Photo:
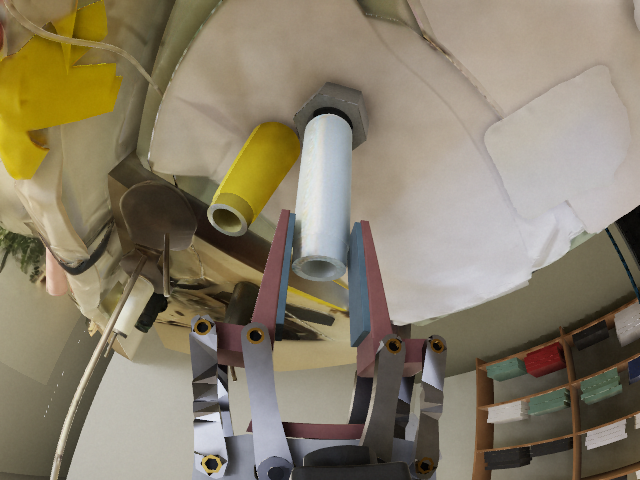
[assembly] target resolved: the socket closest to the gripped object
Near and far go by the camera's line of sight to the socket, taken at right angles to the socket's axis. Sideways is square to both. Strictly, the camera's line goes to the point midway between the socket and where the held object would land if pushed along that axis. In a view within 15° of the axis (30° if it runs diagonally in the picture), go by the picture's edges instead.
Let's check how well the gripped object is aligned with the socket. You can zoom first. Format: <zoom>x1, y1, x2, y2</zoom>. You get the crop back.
<zoom>210, 10, 440, 240</zoom>
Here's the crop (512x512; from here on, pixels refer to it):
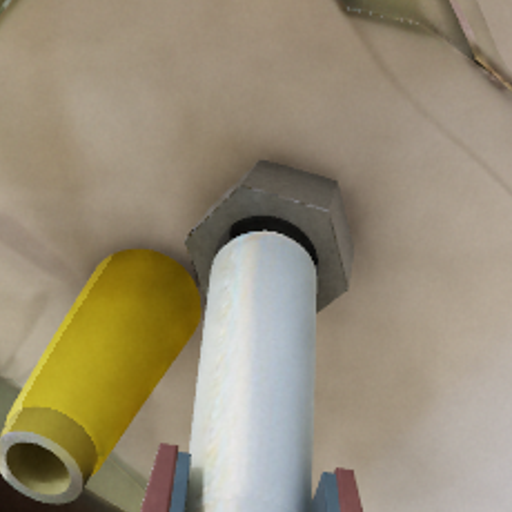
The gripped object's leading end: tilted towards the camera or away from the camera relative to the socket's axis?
Towards
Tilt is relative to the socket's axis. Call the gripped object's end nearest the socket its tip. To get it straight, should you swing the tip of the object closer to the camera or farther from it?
farther
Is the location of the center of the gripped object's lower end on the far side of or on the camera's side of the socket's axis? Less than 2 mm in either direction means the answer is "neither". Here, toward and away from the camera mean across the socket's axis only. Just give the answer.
neither
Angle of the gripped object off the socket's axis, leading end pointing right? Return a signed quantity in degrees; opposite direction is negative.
-10
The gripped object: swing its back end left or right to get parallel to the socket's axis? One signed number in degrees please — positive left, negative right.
+10
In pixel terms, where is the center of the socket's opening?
(265, 264)
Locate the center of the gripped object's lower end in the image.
(264, 271)
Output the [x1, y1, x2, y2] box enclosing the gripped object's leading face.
[214, 229, 313, 310]
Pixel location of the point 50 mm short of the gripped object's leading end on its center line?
(257, 366)
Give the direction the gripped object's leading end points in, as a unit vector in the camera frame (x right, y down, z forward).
[0.06, -0.82, 0.56]
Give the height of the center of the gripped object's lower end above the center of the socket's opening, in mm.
4.9 mm
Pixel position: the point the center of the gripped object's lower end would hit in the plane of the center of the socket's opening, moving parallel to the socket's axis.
(266, 266)
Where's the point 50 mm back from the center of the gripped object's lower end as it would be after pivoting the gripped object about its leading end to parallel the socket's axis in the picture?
(232, 344)
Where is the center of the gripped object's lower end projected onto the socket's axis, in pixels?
(263, 269)
